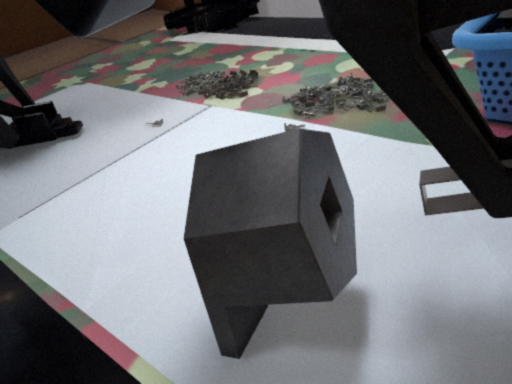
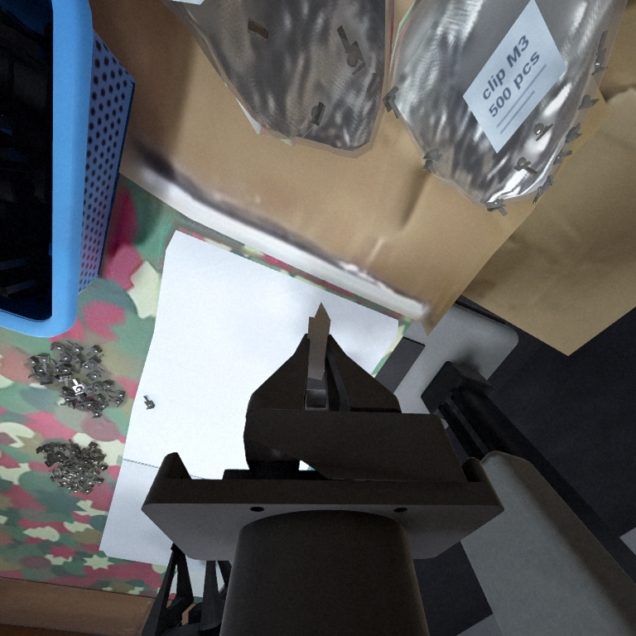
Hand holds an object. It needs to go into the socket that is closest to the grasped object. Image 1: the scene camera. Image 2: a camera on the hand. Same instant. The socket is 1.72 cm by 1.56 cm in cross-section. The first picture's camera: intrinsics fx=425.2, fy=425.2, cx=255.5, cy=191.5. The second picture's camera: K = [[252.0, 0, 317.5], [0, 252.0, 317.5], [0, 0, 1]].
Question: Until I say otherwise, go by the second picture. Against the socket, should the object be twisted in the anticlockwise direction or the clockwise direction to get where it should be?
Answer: anticlockwise
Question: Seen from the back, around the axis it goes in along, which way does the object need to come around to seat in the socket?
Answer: Counterclockwise
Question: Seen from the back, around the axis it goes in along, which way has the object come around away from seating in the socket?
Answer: Clockwise
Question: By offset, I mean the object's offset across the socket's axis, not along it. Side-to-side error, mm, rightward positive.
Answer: -4.3 mm
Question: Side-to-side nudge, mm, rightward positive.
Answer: 4.3 mm
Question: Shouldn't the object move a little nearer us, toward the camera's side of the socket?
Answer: Yes
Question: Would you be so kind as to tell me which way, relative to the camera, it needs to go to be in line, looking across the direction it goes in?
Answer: Toward the camera
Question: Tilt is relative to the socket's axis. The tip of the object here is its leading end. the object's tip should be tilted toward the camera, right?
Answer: no
